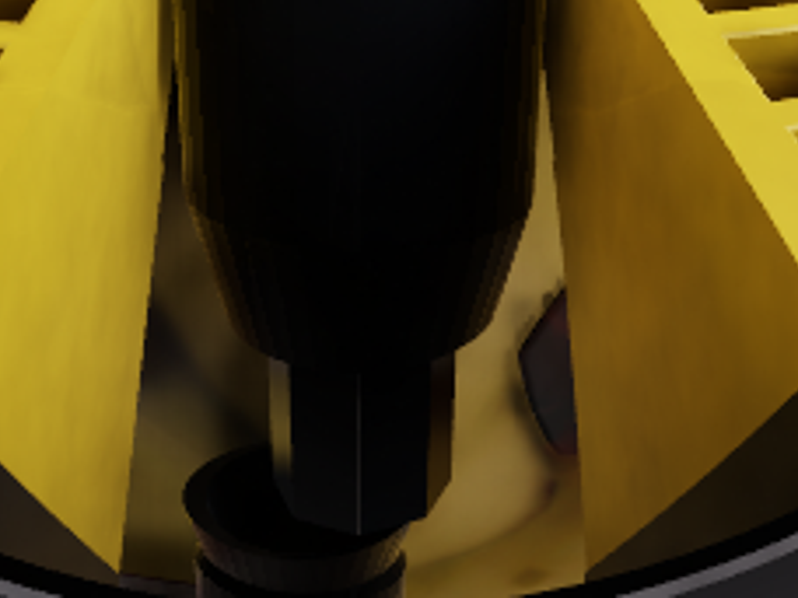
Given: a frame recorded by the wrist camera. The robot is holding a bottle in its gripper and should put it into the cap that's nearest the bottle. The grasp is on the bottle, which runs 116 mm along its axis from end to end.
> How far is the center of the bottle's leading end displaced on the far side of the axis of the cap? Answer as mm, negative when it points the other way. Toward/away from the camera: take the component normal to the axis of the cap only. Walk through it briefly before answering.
Leading end at (361, 483), cap at (302, 496)
Gap along the axis ≈ 4.4 mm
Pushed straight in, it lands at (360, 511)
Its miss has a component of 14.4 px to the near side
Scale that way ≈ 5.23 px/mm
Offset = 14.4 / 5.23 = 2.8 mm
Final answer: -2.8
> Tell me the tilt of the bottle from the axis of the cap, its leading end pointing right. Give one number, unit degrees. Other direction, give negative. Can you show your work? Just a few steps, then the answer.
Leading end at (361, 483)
50 mm back along its center line: (364, 74)
If it were straight, that would be at (373, 75)
The difference has a component of 8.9 px left
At about 10.6 px/mm, that's 8.9 / 10.6 = 0.8 mm
Its back end leans asin(0.8 / 50) = 1° that way, so its leading end points right
Final answer: 1
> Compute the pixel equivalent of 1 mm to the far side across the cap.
5.1
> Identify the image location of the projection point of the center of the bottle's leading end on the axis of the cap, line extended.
(303, 468)
